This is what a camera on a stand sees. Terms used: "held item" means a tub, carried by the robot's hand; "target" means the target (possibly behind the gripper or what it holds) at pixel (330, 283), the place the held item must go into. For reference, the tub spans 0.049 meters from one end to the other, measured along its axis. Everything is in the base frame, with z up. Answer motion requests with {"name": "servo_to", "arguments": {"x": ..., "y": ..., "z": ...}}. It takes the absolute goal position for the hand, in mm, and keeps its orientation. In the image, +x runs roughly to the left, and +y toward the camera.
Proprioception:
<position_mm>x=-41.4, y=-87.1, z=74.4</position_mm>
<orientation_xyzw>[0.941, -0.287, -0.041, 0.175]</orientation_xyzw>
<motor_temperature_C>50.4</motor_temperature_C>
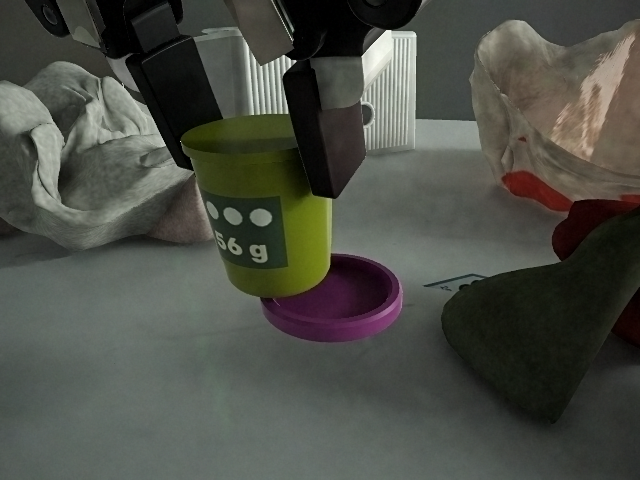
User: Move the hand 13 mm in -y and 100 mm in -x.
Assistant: {"name": "servo_to", "arguments": {"x": -141.4, "y": -100.1, "z": 74.4}}
